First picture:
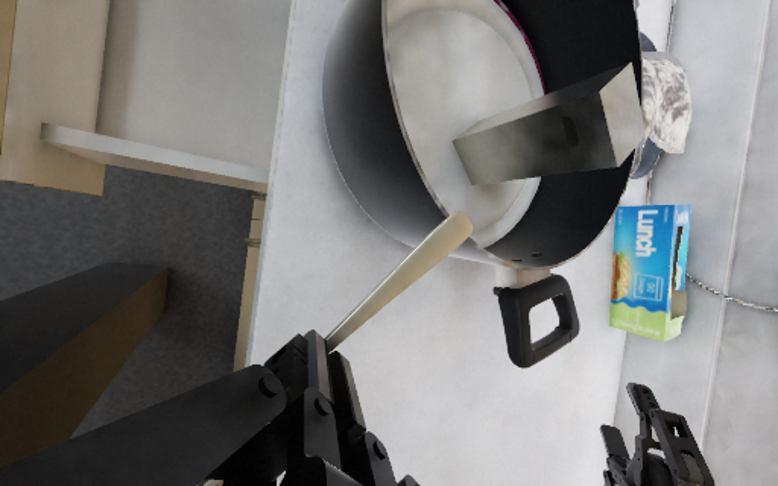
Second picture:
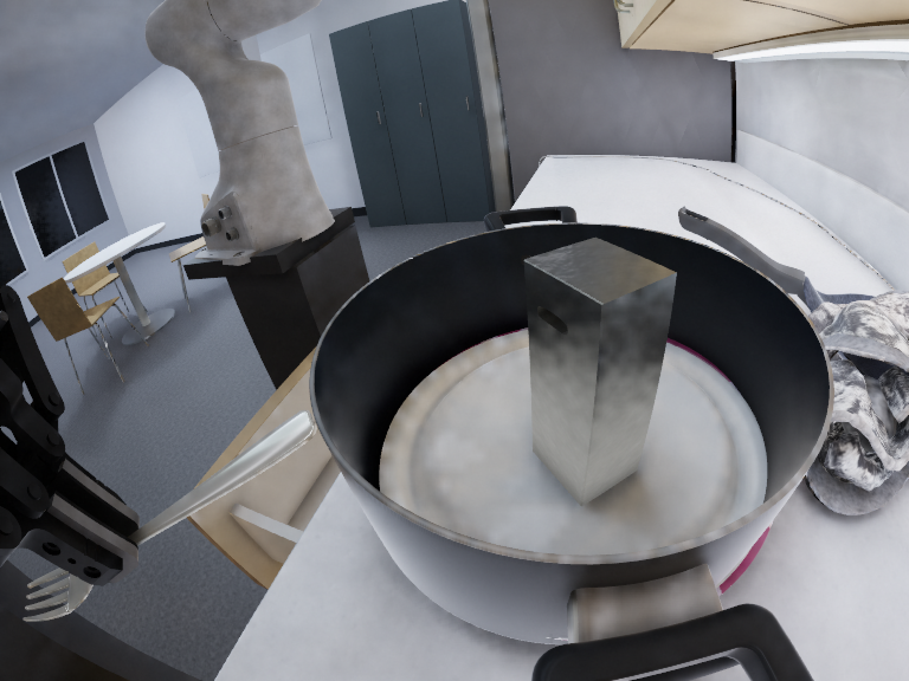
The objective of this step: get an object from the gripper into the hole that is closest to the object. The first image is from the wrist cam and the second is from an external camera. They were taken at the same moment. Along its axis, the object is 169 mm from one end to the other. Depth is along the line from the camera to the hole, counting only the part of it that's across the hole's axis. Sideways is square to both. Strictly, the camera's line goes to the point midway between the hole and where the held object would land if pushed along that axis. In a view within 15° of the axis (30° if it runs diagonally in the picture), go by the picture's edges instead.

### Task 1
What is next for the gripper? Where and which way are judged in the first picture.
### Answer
Swing the object's tail end 12.7° toward the camera, pivoting on its leading end. Shift the object 3 mm down in the image and 2 mm toward the camera. Then guide it straight in.
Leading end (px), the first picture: (467, 219)
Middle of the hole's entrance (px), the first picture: (571, 131)
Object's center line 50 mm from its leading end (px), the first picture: (386, 293)
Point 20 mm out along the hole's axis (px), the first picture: (552, 149)
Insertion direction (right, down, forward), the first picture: [0.72, -0.61, 0.34]
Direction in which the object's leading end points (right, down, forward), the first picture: [0.74, -0.65, 0.13]
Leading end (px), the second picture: (312, 419)
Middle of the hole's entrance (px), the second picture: (551, 319)
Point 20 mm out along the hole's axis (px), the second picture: (504, 338)
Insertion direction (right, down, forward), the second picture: [0.89, -0.35, 0.28]
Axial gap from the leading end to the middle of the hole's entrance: 88 mm
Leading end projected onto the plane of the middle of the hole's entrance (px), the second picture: (548, 324)
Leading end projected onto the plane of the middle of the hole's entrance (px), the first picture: (564, 129)
